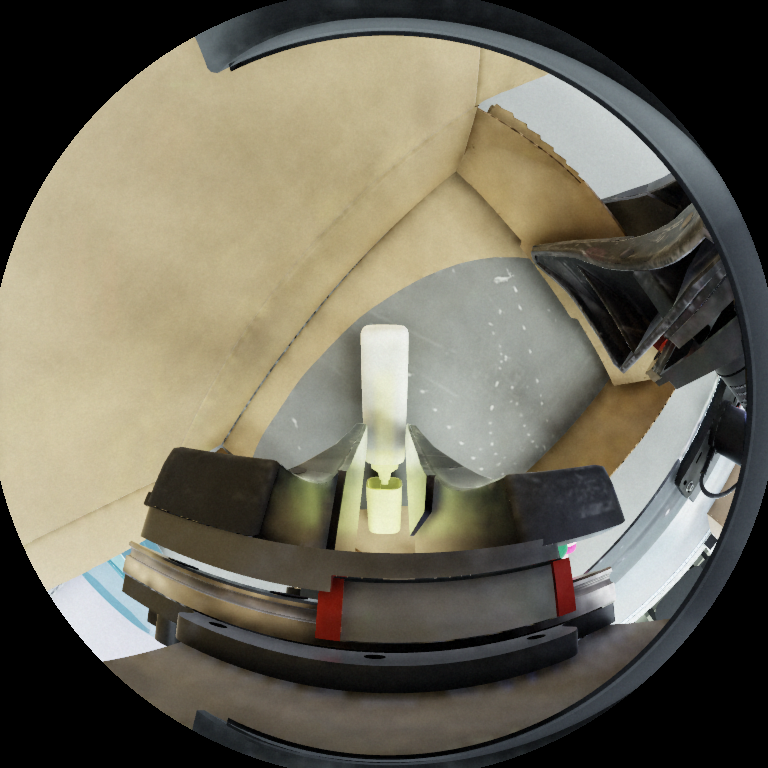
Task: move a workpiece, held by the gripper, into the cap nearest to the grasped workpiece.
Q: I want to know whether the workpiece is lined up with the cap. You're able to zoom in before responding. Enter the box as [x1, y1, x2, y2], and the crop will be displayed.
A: [340, 410, 440, 510]
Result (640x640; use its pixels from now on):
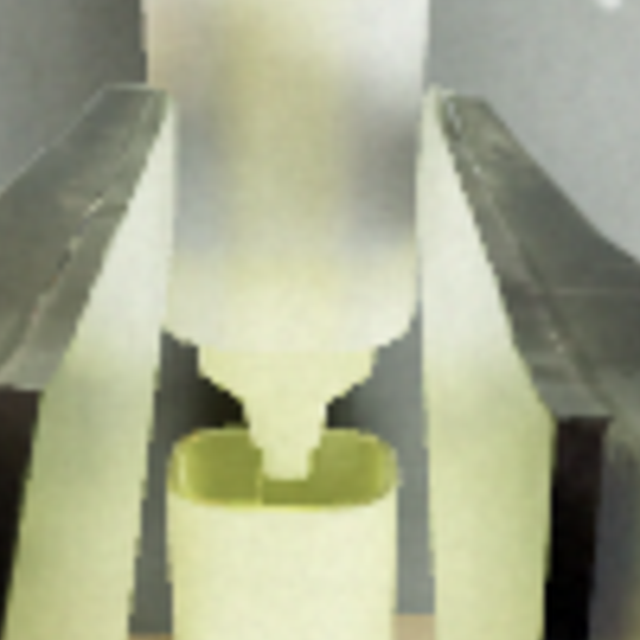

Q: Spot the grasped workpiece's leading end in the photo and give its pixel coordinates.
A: x=285, y=473

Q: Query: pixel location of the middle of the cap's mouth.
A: x=282, y=467

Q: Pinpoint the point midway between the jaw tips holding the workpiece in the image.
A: x=288, y=77

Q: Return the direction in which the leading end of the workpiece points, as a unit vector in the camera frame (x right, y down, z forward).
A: [0.00, 0.92, 0.40]

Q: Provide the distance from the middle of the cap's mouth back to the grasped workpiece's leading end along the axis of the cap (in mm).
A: 2 mm

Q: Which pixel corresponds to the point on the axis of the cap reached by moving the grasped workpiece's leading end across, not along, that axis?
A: x=282, y=454

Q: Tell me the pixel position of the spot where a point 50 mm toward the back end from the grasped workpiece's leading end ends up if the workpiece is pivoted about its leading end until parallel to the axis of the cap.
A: x=281, y=9

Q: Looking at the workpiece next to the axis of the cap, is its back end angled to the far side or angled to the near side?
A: near side

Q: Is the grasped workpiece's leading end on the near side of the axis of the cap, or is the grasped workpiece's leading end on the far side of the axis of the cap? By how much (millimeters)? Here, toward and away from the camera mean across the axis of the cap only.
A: near side, 4 mm

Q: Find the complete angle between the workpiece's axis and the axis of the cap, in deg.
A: 9.8 degrees
